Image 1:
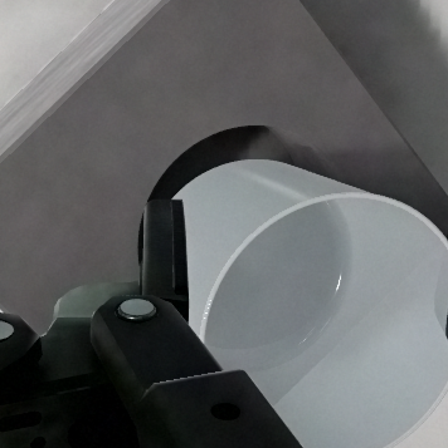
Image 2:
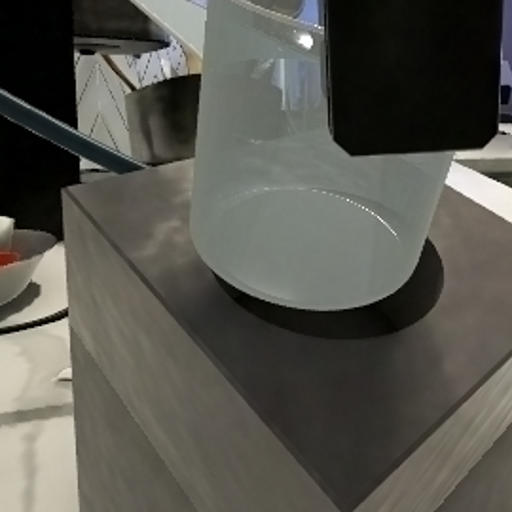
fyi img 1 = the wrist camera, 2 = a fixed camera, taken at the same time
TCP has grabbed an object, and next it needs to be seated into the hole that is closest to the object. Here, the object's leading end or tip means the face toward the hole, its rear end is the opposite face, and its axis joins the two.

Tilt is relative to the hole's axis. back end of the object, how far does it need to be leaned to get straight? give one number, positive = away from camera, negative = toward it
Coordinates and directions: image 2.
-2°

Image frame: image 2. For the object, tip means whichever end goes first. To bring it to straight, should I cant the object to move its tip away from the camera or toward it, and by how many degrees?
Tip away from the camera, 2°

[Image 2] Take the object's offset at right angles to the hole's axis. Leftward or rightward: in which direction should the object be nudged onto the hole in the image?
Rightward
